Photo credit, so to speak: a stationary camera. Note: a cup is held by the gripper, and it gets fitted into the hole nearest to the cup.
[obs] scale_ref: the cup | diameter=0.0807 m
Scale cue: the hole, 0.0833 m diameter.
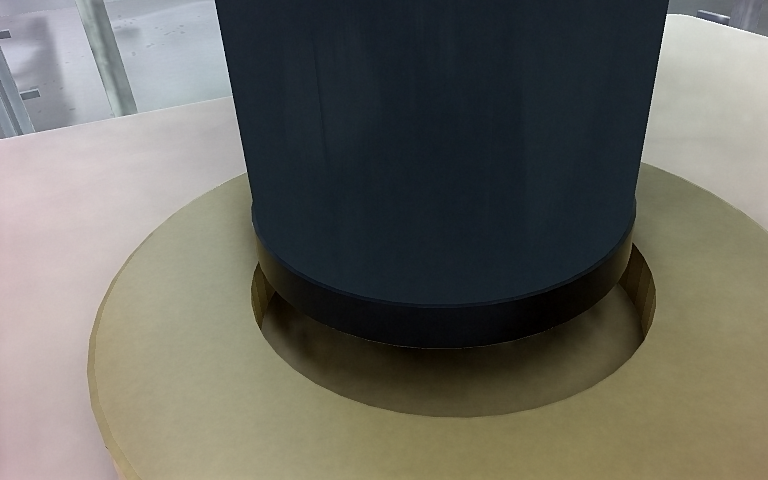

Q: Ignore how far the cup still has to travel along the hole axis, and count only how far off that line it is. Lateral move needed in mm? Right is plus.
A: 1.8 mm
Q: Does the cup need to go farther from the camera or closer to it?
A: Closer to the camera, by 9.8 mm.
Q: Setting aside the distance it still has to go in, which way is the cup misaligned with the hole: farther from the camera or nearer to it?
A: Farther
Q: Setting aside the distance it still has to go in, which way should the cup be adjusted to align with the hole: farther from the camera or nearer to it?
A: Nearer
